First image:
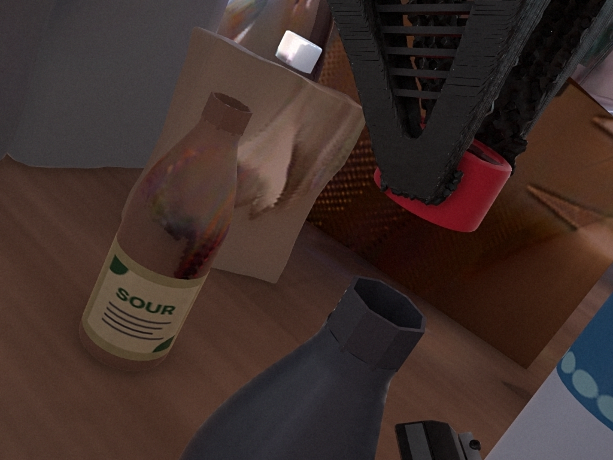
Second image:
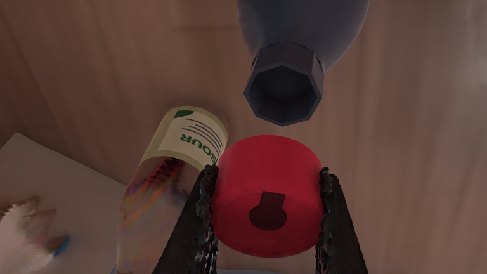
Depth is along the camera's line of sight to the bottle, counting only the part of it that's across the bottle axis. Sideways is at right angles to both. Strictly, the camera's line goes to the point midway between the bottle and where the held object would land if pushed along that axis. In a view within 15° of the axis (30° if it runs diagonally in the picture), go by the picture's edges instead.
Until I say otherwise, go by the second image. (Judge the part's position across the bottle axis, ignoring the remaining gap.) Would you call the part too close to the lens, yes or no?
No

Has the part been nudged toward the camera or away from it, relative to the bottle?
Away from it

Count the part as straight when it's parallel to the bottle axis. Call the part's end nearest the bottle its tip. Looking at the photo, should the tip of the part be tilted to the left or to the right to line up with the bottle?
To the right.

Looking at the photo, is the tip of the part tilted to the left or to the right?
To the left.

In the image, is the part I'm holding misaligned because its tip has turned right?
No
